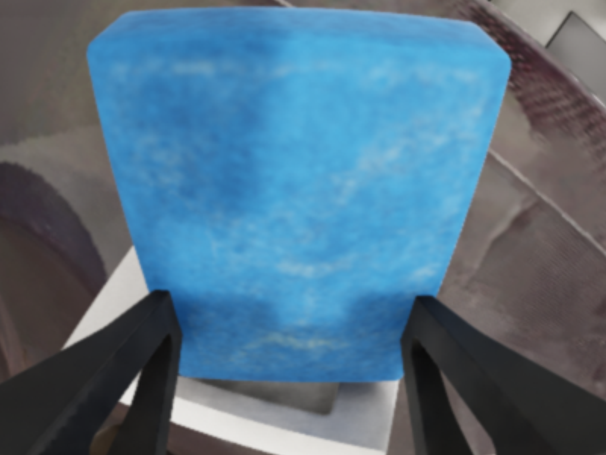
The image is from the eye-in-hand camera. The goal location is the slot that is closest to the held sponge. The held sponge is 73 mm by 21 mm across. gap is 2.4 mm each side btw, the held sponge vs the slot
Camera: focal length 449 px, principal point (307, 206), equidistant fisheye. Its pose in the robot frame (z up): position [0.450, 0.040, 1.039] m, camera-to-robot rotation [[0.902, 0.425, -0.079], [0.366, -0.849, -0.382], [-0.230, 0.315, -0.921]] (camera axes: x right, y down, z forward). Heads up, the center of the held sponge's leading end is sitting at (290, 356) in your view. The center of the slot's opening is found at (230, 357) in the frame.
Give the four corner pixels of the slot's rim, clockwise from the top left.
(151, 303), (346, 353), (330, 417), (121, 355)
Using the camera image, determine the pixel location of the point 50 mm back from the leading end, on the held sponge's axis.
(293, 253)
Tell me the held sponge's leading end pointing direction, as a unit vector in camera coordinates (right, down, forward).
[-0.04, 0.76, 0.65]
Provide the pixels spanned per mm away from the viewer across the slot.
2.4
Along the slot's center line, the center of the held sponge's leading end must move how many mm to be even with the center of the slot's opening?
7 mm
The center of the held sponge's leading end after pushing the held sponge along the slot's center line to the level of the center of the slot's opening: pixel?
(290, 367)
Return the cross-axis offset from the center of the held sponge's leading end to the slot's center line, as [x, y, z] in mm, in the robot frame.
[-20.4, -6.5, 2.0]
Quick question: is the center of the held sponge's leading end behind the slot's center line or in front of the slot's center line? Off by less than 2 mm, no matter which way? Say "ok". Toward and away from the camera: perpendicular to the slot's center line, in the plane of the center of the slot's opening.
in front
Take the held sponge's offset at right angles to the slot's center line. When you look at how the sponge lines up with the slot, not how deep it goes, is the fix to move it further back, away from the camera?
Yes
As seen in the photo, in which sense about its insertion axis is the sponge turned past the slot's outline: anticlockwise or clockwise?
anticlockwise
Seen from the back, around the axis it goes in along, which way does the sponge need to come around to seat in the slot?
Clockwise
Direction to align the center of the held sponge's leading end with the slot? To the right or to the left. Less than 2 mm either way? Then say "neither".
left
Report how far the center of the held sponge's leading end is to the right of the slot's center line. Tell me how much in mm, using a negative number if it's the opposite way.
20
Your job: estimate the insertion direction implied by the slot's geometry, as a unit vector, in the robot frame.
[0.25, -0.90, -0.35]
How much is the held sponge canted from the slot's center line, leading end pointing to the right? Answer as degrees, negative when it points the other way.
-1
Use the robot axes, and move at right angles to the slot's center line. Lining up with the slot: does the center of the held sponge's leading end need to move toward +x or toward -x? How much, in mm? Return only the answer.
-x, 20 mm
